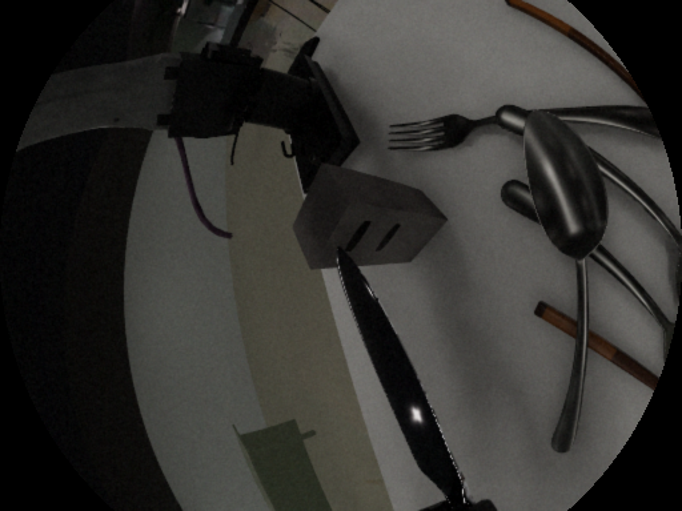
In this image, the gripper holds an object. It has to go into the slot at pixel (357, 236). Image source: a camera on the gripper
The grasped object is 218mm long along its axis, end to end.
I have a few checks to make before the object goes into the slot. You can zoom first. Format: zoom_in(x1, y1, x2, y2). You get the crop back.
zoom_in(290, 180, 490, 380)
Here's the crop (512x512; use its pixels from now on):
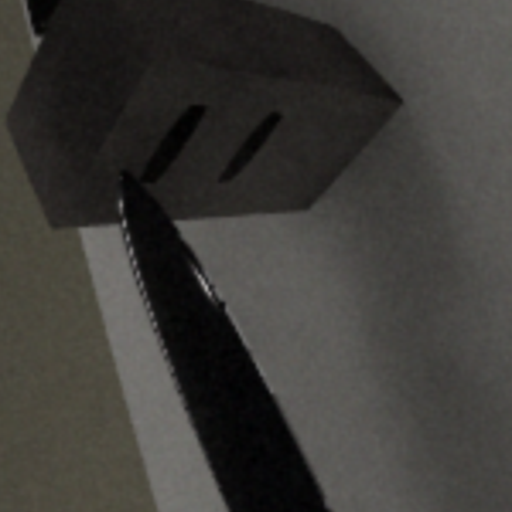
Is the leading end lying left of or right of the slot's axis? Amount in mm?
left, 10.8 mm
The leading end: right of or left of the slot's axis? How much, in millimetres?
left, 10.8 mm
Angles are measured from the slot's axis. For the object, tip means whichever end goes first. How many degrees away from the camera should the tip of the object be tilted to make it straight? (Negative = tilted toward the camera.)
-4°
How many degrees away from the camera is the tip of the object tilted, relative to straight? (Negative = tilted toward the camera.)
4°
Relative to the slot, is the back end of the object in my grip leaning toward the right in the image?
No
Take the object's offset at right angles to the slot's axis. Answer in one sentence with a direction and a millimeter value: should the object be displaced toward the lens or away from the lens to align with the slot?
It should be displaced 8.2 mm away from the lens.
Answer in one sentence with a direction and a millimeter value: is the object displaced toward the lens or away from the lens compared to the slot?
It is displaced 8.2 mm toward the lens.
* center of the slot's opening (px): (171, 146)
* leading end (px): (120, 175)
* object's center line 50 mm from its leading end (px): (245, 439)
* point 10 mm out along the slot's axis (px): (196, 184)
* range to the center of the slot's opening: 11.5 cm
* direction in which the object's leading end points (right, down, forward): [-0.35, -0.74, 0.57]
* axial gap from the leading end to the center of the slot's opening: 5.2 mm
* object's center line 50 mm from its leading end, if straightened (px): (262, 433)
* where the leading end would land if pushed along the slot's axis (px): (108, 154)
